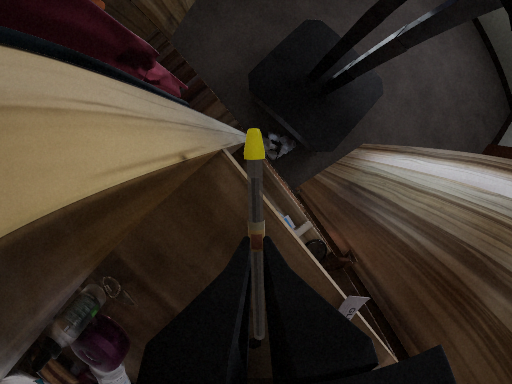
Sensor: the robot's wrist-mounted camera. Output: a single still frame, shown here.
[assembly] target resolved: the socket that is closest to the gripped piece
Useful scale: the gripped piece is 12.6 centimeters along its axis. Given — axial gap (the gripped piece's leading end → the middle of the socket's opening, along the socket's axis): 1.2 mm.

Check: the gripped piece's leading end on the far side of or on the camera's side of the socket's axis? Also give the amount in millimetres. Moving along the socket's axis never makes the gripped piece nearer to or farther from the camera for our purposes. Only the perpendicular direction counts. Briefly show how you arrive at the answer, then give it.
Leading end at [259, 336], socket at [253, 343]
Gap along the axis ≈ 1.2 mm
Pushed straight in, it lands at [259, 337]
Its miss has a component of 5.0 px away from the camera
Scale that way ≈ 1.13 px/mm
Offset = 5.0 / 1.13 = 4.4 mm
So: 4.4 mm to the far side
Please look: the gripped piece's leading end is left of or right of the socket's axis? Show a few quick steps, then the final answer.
Leading end at [259, 336], socket at [253, 343]
Gap along the axis ≈ 1.2 mm
Pushed straight in, it lands at [259, 337]
Its miss has a component of 6.1 px right
Scale that way ≈ 1.54 px/mm
Offset = 6.1 / 1.54 = 4.0 mm
So: right
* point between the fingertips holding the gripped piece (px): [256, 244]
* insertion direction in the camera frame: [0.04, 0.97, 0.24]
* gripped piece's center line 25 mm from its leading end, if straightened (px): [258, 311]
